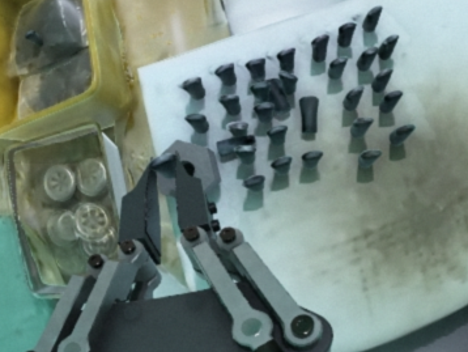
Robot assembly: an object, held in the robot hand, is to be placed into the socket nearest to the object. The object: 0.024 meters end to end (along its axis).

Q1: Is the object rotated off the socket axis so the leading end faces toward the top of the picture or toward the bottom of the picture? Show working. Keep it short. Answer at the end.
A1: Leading end at (170, 169)
20 mm back along its center line: (162, 162)
If it were straight, that would be at (159, 166)
The difference has a component of 4.0 px toward the top of the picture
At about 2.0 px/mm, that's 4.0 / 2.0 = 2.0 mm
Its rear end leans asin(2.0 / 20) = 6° that way, so its leading end points toward the bottom of the picture
Answer: down

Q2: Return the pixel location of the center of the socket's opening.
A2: (183, 170)

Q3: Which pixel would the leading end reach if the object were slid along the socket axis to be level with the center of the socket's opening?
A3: (181, 172)
